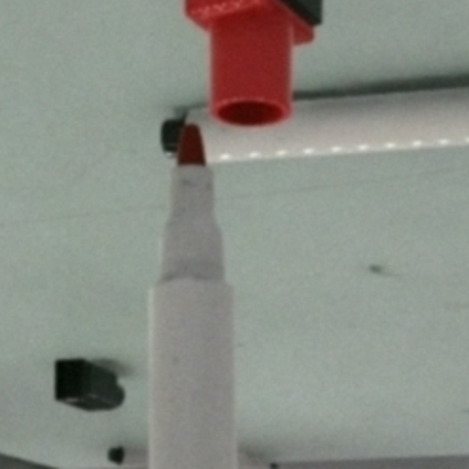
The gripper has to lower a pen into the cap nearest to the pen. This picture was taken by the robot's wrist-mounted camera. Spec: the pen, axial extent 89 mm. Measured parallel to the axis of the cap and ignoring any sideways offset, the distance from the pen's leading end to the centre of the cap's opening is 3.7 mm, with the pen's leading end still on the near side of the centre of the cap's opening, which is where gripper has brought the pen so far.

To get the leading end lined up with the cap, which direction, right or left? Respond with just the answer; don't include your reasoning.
Right
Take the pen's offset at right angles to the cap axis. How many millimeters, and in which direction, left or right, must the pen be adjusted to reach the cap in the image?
6.5 mm, right
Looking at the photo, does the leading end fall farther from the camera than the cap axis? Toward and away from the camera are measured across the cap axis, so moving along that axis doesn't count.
No
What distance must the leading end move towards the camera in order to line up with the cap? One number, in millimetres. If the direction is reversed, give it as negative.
-5.9
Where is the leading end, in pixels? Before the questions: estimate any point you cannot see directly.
[191, 125]
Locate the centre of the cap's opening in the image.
[250, 113]
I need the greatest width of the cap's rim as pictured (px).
66 px
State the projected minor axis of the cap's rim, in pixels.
24 px
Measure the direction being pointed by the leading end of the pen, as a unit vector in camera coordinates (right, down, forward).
[-0.01, -0.99, 0.14]
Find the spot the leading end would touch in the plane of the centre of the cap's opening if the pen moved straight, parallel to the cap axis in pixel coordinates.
[191, 92]
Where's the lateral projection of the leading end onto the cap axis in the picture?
[250, 144]
